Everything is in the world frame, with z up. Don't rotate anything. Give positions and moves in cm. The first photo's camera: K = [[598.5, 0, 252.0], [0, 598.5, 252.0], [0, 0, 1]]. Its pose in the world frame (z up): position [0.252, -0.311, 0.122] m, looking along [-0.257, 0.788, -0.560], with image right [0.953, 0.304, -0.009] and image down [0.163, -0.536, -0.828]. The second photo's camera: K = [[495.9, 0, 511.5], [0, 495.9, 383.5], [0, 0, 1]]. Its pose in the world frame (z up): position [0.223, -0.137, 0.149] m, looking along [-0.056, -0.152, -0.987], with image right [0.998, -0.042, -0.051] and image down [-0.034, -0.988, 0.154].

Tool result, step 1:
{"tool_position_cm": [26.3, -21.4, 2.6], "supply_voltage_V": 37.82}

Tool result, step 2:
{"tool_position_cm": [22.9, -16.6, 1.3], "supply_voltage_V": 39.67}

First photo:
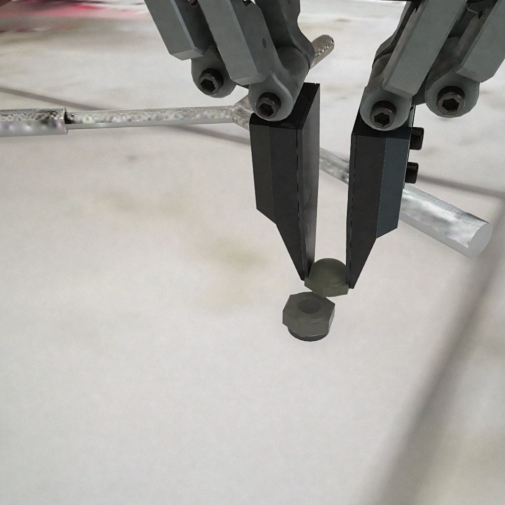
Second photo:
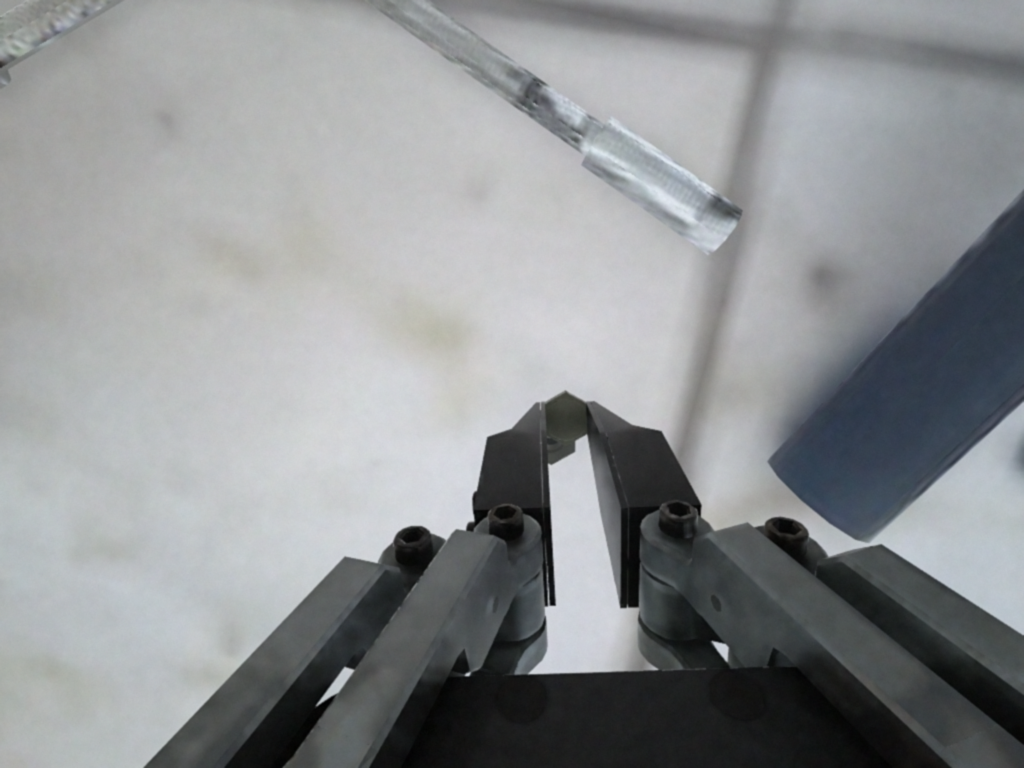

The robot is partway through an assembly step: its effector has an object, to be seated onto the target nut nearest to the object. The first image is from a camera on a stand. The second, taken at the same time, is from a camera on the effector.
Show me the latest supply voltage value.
39.67 V
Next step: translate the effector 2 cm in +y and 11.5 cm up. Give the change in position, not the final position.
[0.0, 2.0, 11.5]
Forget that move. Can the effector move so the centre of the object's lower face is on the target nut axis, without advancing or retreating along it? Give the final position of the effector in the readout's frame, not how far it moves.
[22.5, -17.3, 1.3]
